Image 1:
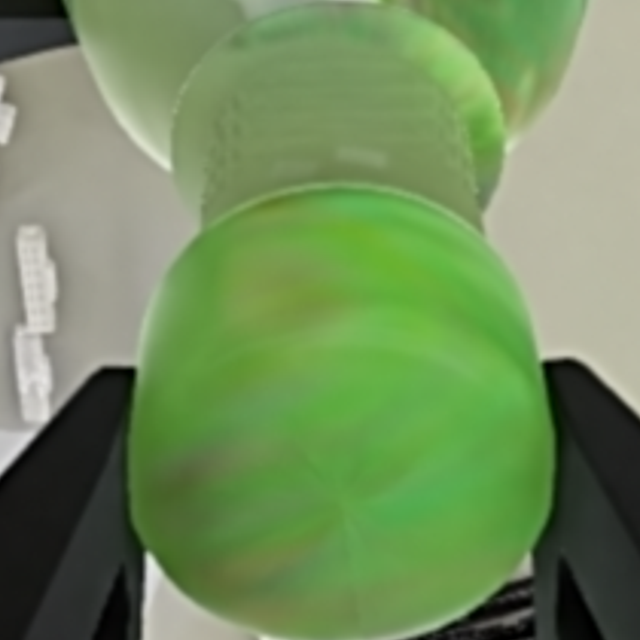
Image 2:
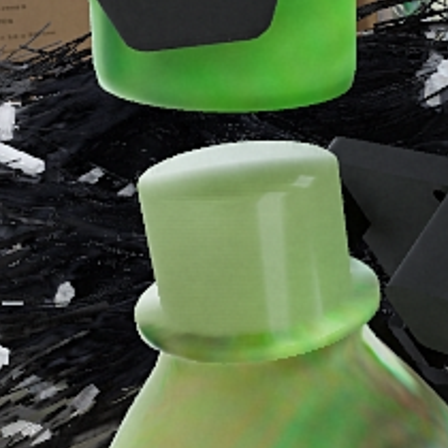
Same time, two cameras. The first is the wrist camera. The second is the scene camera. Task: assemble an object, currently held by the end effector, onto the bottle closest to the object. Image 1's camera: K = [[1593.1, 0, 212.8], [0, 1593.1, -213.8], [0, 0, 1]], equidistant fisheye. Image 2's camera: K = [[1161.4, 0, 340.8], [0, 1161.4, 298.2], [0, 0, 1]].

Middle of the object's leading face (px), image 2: (226, 77)
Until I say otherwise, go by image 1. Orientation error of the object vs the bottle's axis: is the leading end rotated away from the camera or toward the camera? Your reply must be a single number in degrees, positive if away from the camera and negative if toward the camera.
7.4
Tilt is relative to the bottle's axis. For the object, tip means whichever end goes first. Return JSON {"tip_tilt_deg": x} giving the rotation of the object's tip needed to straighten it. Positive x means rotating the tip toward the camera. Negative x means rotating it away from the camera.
{"tip_tilt_deg": 7.4}
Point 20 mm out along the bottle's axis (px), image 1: (346, 428)
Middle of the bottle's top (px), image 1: (342, 266)
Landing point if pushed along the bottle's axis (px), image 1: (335, 264)
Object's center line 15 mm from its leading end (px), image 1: (340, 464)
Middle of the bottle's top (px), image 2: (237, 170)
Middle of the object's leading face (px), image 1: (336, 349)
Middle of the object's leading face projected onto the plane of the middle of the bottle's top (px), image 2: (239, 168)
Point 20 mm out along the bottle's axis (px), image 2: (213, 2)
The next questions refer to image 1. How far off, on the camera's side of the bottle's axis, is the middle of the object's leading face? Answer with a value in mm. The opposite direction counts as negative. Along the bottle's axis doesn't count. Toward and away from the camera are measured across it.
0.2
